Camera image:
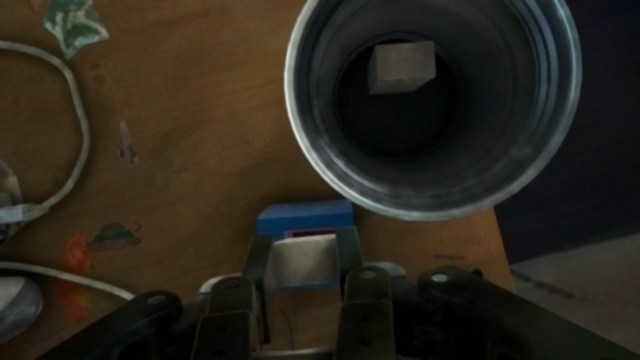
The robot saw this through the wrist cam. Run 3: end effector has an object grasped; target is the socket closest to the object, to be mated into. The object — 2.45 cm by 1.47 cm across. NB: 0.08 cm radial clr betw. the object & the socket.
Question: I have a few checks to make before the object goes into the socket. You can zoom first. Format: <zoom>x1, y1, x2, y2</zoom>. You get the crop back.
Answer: <zoom>250, 190, 420, 360</zoom>
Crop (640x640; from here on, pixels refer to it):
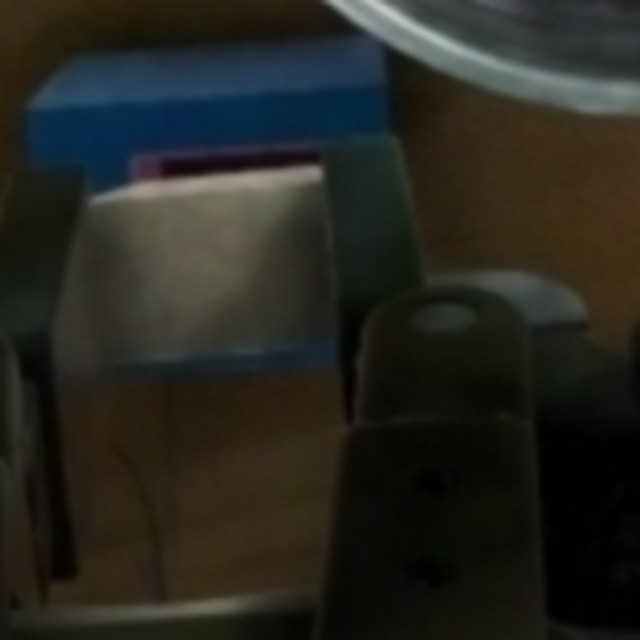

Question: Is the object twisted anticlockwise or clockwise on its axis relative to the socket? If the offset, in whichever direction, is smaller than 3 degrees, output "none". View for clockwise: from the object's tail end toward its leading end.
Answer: none

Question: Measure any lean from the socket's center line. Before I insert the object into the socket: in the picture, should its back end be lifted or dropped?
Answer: Dropped

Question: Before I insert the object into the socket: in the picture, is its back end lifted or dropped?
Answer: Lifted

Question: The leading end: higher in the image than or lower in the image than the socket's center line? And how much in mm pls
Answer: 0 mm

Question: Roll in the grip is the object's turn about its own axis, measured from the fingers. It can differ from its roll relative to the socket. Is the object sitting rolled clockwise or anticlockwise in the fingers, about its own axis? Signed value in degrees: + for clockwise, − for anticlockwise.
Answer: -1
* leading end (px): [242, 231]
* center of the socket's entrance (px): [245, 215]
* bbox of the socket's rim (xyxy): [139, 146, 350, 284]
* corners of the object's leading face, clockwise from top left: [139, 182], [334, 163], [345, 281], [150, 300]
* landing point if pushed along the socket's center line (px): [245, 216]
